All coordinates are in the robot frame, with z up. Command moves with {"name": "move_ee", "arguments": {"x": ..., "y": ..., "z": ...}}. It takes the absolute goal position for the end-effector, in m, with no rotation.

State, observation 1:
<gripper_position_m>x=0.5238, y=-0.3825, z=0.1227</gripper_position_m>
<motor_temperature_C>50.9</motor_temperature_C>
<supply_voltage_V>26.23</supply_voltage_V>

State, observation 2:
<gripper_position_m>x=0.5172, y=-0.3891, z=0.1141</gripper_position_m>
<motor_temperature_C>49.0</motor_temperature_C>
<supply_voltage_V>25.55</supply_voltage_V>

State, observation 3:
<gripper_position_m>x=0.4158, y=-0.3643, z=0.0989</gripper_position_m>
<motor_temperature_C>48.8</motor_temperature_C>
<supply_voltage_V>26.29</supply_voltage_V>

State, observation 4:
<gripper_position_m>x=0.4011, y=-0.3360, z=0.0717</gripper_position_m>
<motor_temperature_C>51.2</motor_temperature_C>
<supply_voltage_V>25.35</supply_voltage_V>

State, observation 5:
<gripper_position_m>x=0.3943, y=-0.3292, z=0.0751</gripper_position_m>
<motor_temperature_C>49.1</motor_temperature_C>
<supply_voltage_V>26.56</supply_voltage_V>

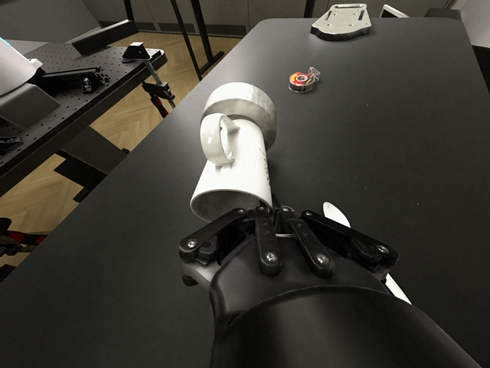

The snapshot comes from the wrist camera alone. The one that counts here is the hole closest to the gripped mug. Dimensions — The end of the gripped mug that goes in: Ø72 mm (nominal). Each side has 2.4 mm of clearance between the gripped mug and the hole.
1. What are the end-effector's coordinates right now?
x=0.3943, y=-0.3292, z=0.0751
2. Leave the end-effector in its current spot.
{"name": "move_ee", "arguments": {"x": 0.3943, "y": -0.3292, "z": 0.0751}}
